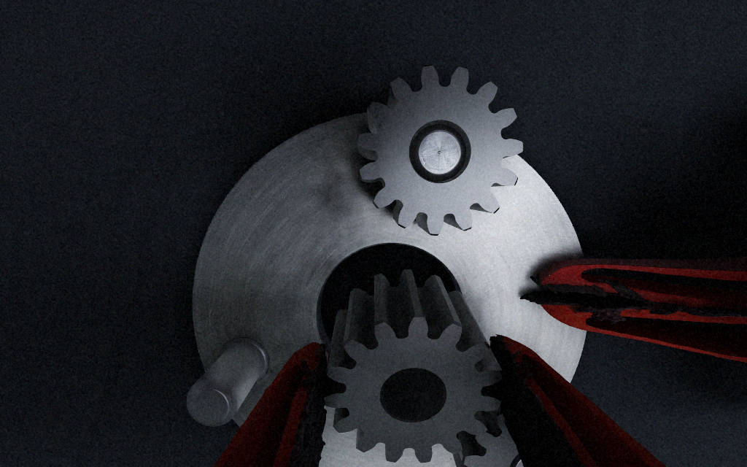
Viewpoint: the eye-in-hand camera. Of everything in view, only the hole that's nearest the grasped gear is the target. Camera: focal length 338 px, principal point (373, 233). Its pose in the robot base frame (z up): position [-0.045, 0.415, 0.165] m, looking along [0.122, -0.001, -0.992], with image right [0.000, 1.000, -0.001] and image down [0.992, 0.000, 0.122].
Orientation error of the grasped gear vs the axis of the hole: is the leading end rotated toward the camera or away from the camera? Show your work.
Leading end at (403, 332)
20 mm back along its center line: (410, 379)
If it were straight, that would be at (410, 366)
The difference has a component of 12.9 px away from the camera
At about 3.8 px/mm, that's 12.9 / 3.8 = 3.4 mm
Its back end leans asin(3.4 / 20) = 10° that way, so its leading end points toward the camera
Answer: Toward

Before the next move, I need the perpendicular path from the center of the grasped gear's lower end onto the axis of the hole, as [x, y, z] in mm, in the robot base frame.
[0.0, -3.3, 0.0]

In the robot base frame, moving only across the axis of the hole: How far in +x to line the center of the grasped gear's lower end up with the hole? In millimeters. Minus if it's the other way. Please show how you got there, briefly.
Move right ≈ -3.2 mm, along [-0.17, 0.99, 0.00]
Move away from the camera ≈ -0.6 mm, along [0.99, 0.17, 0.00]
x: -3.2 × -0.17 + -0.6 × 0.99 = 0.0 mm
Answer: 0.0

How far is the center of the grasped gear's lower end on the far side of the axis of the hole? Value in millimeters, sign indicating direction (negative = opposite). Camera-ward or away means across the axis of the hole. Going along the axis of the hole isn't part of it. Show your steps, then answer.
Leading end at (403, 332), hole at (390, 316)
Gap along the axis ≈ 13.8 mm
Pushed straight in, it lands at (400, 316)
Its miss has a component of 1.7 px away from the camera
Scale that way ≈ 2.78 px/mm
Offset = 1.7 / 2.78 = 0.6 mm
Answer: 0.6

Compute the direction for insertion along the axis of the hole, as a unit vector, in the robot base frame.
[0.00, 0.00, -1.00]
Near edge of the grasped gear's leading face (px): (392, 269)
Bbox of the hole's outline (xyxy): [317, 244, 463, 384]
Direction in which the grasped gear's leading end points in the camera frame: [0.00, -0.29, 0.96]
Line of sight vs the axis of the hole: 21 deg
